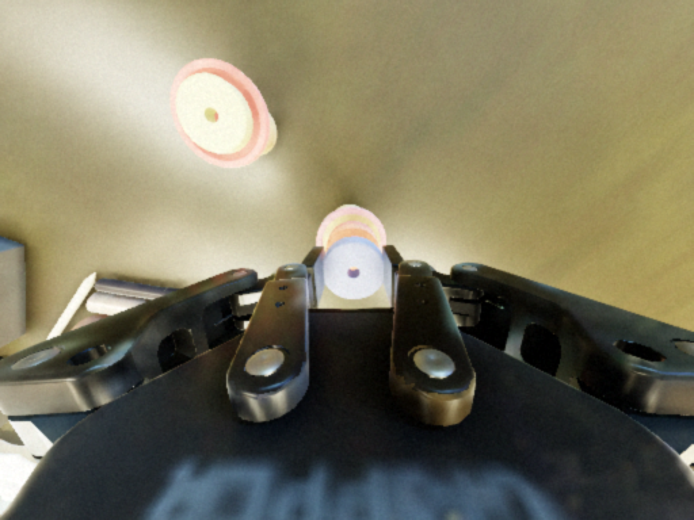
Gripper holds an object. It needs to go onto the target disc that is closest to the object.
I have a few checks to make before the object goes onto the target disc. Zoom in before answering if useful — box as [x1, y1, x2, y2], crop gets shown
[270, 190, 410, 330]
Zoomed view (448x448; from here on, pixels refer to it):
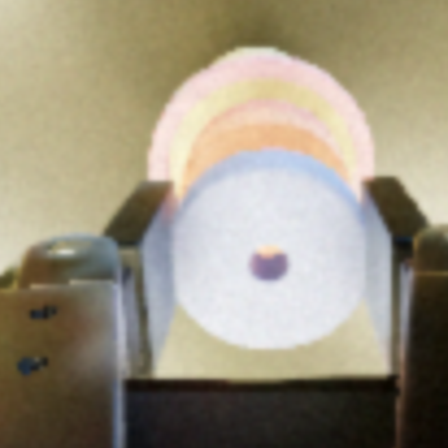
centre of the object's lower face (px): (269, 238)
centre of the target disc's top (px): (266, 206)
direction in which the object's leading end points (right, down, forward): [0.02, -0.40, 0.91]
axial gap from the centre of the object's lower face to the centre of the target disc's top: 15.6 mm
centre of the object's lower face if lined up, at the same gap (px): (271, 238)
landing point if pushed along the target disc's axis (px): (264, 206)
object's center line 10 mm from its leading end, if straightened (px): (272, 262)
